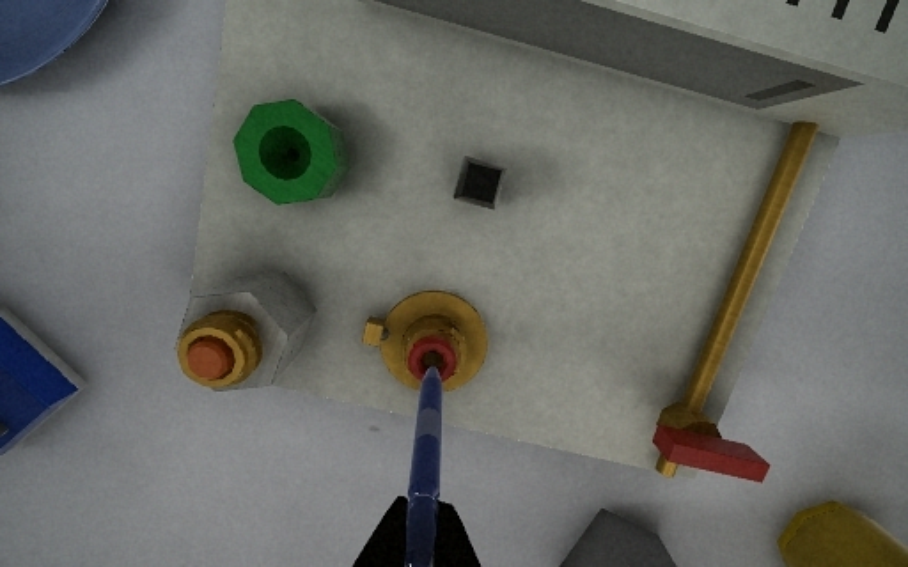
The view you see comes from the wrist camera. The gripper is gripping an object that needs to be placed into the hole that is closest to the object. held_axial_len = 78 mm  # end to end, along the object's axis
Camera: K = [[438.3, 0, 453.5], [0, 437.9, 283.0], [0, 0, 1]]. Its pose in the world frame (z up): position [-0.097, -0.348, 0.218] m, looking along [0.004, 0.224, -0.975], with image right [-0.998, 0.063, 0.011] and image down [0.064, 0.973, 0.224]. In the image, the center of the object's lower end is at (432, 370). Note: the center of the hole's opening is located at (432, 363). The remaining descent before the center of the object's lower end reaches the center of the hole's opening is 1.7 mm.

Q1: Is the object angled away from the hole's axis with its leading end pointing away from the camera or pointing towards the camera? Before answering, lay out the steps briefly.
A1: Leading end at (432, 370)
50 mm back along its center line: (425, 470)
If it were straight, that would be at (425, 452)
The difference has a component of 18.3 px away from the camera
At about 3.48 px/mm, that's 18.3 / 3.48 = 5.3 mm
Its back end leans asin(5.3 / 50) = 6° that way, so its leading end points towards the camera
=> towards
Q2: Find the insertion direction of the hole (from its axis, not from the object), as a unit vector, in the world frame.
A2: [0.00, 0.00, -1.00]
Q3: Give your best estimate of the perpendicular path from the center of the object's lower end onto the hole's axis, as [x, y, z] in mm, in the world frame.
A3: [0.1, -2.0, 0.0]
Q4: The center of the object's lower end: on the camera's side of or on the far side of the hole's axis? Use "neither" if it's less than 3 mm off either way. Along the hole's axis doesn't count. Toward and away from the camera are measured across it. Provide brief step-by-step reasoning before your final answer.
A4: Leading end at (432, 370), hole at (432, 363)
Gap along the axis ≈ 1.7 mm
Pushed straight in, it lands at (433, 368)
Its miss has a component of 5.1 px away from the camera
Scale that way ≈ 2.54 px/mm
Offset = 5.1 / 2.54 = 2.0 mm
=> neither
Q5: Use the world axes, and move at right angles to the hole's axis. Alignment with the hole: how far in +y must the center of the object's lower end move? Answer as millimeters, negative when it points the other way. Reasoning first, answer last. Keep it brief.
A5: Move right ≈ -0.5 mm, along [-0.99, 0.16, 0.00]
Move away from the camera ≈ -2.0 mm, along [0.16, 0.99, 0.00]
y: -0.5 × 0.16 + -2.0 × 0.99 = -2.1 mm
=> -2.1
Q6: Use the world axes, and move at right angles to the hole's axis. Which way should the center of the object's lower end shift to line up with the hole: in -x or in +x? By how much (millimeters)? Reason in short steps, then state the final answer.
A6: Move right ≈ -0.5 mm, along [-0.99, 0.16, 0.00]
Move away from the camera ≈ -2.0 mm, along [0.16, 0.99, 0.00]
x: -0.5 × -0.99 + -2.0 × 0.16 = 0.2 mm
=> +x, 0.2 mm
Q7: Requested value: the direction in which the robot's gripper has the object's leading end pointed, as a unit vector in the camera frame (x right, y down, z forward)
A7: [-0.01, -0.33, 0.95]
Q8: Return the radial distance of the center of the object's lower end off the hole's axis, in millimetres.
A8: 2.1 mm
